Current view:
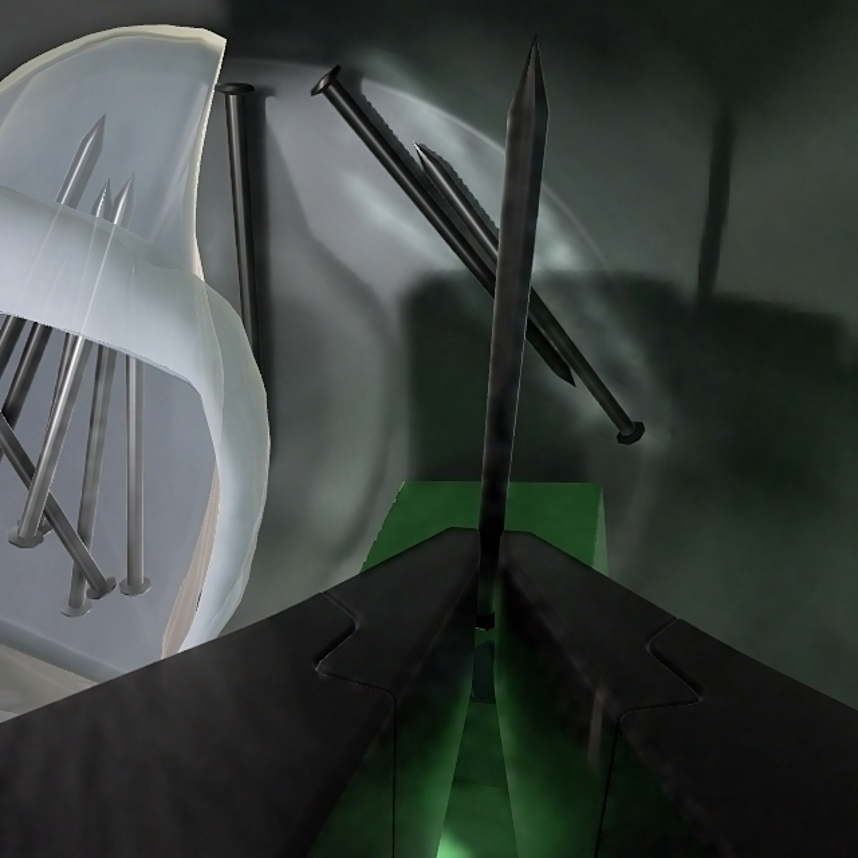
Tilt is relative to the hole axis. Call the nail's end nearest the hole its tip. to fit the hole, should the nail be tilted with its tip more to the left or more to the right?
right
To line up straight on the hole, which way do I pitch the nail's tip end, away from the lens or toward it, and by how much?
Toward the lens, 13°
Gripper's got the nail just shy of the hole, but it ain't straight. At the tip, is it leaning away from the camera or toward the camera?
Away
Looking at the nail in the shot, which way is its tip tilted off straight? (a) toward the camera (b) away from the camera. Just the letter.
b
